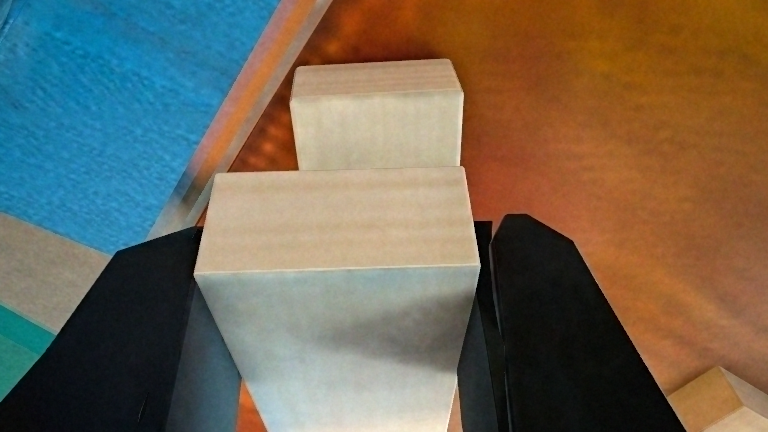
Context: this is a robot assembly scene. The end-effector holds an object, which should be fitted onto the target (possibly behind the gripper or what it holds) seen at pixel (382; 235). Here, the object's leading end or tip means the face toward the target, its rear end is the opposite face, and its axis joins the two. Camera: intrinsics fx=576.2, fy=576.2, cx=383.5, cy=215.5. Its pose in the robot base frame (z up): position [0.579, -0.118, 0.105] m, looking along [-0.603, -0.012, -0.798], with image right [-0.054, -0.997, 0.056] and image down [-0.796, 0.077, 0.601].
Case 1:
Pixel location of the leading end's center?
[353, 303]
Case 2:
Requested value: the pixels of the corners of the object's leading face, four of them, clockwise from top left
[214, 171], [464, 164], [435, 381], [287, 385]
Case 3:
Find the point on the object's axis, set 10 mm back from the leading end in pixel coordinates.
[353, 362]
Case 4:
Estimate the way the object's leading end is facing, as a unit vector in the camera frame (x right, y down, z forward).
[-0.03, -0.77, 0.64]
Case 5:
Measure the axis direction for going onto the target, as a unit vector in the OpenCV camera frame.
[-0.06, -0.60, 0.80]
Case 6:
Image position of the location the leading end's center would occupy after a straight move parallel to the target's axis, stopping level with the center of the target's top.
[351, 208]
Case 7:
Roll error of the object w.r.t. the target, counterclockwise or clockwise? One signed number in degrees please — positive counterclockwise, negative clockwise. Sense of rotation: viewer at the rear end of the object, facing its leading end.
-1
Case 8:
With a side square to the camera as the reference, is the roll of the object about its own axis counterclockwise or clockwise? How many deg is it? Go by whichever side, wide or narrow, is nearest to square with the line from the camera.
3° counterclockwise
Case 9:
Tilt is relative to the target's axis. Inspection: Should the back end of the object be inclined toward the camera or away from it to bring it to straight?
The back end should be inclined 13° toward the camera.
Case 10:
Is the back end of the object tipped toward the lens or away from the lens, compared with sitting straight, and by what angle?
Away from the lens, 13°
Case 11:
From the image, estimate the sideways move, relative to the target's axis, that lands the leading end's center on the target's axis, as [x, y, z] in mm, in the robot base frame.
[-7.4, -5.6, 0.0]
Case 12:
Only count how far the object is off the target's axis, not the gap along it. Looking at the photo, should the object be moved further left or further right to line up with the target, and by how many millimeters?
Further right, 5.9 mm
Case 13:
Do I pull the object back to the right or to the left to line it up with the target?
right
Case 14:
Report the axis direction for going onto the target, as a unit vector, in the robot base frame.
[0.00, 0.00, -1.00]
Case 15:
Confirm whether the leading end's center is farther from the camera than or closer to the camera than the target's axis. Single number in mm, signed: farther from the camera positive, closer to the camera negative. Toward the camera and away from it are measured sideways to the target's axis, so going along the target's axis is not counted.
-7.2
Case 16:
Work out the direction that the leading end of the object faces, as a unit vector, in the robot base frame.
[0.23, -0.04, -0.97]
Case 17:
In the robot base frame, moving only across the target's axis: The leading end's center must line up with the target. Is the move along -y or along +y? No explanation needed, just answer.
-y
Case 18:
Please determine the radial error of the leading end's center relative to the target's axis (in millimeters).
9.3
